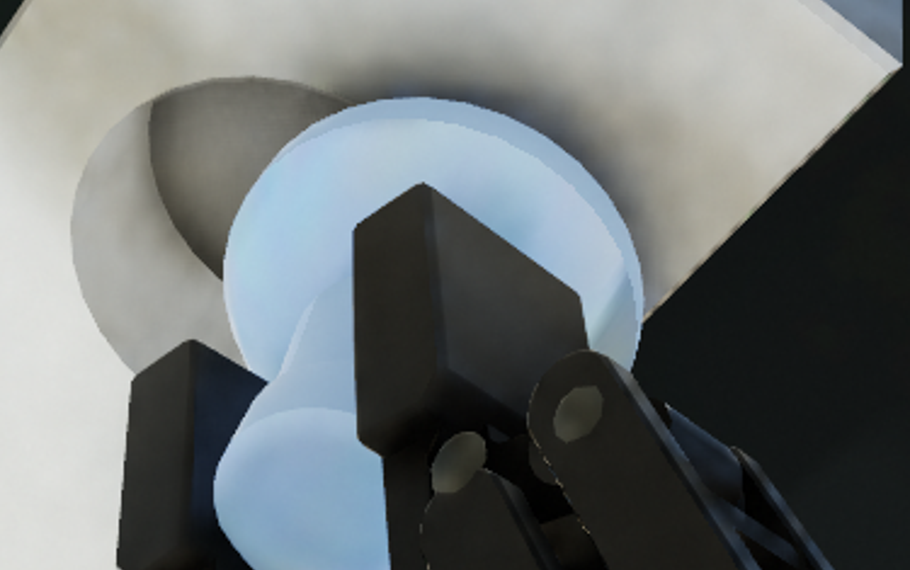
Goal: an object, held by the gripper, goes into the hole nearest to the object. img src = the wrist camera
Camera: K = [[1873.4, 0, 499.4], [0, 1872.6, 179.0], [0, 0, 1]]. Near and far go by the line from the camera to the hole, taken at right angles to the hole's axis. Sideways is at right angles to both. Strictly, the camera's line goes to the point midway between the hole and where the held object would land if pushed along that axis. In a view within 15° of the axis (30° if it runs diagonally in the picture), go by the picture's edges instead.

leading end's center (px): (437,287)
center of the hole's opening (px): (275,272)
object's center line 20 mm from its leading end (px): (377,418)
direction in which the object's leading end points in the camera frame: [0.20, -0.44, 0.87]
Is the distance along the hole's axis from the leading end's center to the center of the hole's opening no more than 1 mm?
yes
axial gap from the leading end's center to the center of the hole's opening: 1 mm
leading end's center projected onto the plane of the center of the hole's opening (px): (439,282)
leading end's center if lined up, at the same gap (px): (273,277)
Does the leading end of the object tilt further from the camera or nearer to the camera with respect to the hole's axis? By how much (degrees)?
0.8° further
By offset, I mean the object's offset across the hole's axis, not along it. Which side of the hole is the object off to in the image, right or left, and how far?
Right, 13 mm
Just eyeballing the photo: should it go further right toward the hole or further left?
It should go further left.
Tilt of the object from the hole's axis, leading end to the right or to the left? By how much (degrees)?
1.1° right
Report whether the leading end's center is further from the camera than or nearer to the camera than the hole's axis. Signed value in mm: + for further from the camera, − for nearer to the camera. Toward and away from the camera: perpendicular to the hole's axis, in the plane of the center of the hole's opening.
-6
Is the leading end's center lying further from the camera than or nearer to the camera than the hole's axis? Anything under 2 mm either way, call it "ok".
nearer
